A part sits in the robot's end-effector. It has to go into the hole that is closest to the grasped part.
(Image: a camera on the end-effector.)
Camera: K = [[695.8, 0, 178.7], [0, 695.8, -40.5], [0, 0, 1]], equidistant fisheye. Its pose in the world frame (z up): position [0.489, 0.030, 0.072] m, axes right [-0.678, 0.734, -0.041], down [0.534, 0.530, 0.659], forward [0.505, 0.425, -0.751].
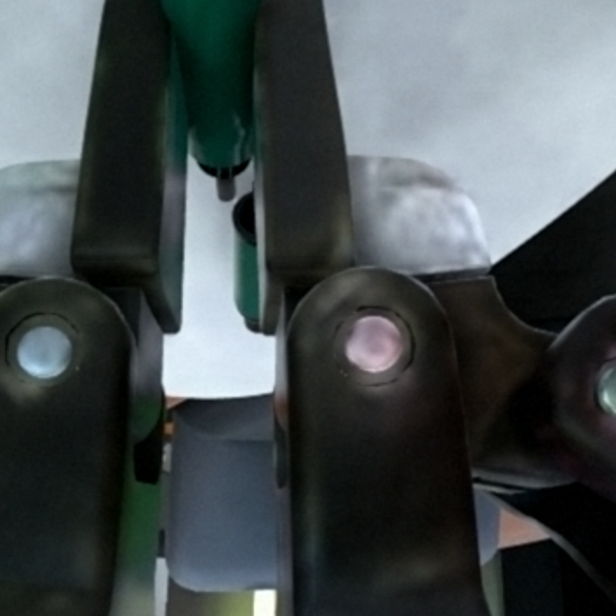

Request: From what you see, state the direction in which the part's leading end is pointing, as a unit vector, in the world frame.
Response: [0.67, 0.73, -0.13]
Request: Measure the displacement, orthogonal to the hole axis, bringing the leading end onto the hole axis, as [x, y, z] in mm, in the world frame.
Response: [-4.5, 4.3, -3.4]
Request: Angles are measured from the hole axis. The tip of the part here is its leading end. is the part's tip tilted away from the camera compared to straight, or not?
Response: yes
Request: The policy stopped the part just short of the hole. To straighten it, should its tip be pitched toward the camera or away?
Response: Its tip should be pitched toward the camera.
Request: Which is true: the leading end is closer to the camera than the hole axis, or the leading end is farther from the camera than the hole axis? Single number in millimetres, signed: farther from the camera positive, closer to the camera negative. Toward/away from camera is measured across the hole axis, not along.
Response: -3.4
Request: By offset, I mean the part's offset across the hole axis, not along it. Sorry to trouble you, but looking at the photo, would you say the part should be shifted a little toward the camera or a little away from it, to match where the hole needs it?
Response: away
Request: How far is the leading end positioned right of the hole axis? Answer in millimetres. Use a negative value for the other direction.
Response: -6.2
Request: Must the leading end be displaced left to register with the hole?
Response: no
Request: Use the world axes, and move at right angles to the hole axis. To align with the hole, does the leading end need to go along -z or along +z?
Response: -z
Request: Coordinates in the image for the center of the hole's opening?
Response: (262, 215)
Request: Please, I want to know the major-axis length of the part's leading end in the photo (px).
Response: 20
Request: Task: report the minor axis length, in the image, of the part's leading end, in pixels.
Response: 18
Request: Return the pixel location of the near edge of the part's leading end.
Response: (226, 202)
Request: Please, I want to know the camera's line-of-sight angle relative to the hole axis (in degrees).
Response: 30
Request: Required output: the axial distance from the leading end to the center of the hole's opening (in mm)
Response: 13.4
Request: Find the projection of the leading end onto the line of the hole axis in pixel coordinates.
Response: (264, 175)
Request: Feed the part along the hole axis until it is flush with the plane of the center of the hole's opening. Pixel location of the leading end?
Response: (228, 231)
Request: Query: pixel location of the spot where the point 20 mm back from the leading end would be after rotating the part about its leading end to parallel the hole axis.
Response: (222, 119)
